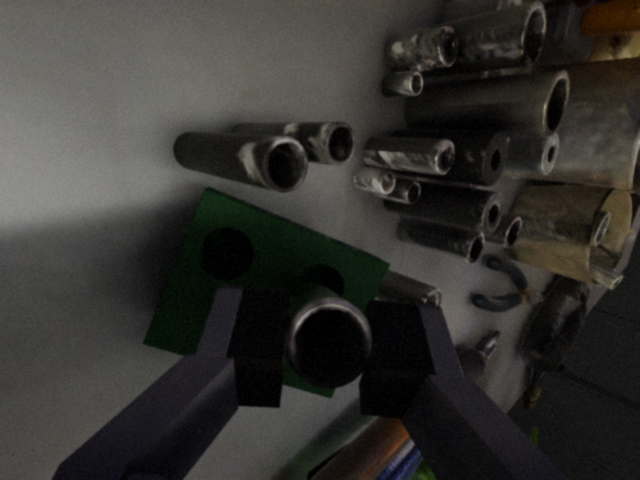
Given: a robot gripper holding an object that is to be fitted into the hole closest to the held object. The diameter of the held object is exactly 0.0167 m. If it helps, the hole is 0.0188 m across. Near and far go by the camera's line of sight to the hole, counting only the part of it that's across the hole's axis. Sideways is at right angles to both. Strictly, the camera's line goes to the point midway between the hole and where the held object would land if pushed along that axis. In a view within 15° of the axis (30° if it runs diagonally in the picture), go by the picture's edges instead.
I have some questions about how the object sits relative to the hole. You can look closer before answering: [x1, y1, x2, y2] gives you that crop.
[230, 210, 500, 480]
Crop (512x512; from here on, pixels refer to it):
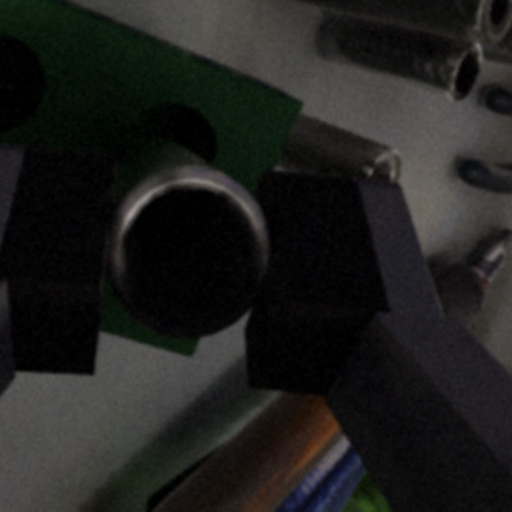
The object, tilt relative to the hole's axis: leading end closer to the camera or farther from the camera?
farther
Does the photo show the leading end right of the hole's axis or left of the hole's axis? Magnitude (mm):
5 mm left
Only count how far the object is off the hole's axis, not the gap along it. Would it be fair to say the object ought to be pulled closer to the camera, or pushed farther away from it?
pulled
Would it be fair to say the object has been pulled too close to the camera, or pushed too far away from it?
pushed
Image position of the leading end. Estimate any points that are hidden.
(157, 182)
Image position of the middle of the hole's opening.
(170, 149)
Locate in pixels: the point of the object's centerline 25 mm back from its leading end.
(165, 200)
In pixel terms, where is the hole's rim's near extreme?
(146, 110)
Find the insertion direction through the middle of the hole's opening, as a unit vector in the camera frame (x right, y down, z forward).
[-0.20, -0.14, 0.97]
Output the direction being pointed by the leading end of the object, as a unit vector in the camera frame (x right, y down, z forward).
[-0.07, 0.08, 0.99]
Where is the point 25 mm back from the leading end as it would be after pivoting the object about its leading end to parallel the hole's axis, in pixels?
(185, 234)
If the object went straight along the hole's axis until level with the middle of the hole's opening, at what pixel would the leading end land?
(155, 177)
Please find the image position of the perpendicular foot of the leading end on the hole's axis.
(173, 153)
